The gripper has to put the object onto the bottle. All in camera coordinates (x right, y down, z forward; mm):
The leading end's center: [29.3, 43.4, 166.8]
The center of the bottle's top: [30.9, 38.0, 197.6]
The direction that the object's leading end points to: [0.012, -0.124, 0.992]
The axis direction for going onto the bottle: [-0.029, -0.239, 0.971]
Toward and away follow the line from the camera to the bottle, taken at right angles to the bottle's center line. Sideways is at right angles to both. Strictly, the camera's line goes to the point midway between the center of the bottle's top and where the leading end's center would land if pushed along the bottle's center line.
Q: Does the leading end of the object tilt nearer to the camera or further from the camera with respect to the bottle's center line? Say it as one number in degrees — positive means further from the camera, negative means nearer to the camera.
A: 7
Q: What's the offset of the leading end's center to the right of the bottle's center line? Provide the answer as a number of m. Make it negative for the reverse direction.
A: -0.0016
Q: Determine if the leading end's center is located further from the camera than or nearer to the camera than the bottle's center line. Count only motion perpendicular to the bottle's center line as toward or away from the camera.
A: nearer
